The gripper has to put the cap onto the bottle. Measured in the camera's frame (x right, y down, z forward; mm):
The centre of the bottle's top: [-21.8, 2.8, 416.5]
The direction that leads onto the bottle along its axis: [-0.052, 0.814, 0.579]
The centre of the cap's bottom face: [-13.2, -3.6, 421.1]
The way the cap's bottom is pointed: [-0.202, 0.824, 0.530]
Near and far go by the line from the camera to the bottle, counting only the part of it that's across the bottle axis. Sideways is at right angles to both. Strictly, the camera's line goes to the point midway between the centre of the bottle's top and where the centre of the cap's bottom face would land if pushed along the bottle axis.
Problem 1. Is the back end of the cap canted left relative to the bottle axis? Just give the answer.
no
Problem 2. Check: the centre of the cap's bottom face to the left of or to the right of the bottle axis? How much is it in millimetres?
right, 8.5 mm
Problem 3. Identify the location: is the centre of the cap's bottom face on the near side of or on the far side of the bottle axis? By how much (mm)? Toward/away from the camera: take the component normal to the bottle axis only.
far side, 7.4 mm
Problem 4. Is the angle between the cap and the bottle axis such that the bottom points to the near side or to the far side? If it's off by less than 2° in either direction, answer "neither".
near side
